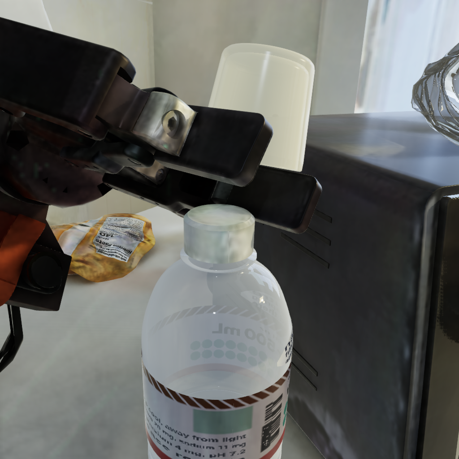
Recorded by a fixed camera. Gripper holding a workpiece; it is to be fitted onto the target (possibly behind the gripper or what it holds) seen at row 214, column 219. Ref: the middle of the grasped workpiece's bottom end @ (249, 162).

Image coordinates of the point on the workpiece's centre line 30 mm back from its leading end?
(264, 79)
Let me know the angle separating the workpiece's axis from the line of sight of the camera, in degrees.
90°
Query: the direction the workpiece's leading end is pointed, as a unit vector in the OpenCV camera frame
[-0.18, 0.97, 0.16]
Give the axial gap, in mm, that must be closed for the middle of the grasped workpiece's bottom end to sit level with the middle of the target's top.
19 mm
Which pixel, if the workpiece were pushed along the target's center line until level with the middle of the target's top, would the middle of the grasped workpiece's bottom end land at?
(246, 211)
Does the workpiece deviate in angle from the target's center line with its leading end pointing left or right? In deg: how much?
Left, 9°
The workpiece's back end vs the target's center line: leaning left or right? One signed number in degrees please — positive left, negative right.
-9
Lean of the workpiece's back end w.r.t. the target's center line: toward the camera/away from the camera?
Away
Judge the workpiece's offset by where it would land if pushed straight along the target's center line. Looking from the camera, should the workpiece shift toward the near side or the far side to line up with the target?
Near side
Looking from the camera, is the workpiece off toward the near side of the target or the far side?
Far side
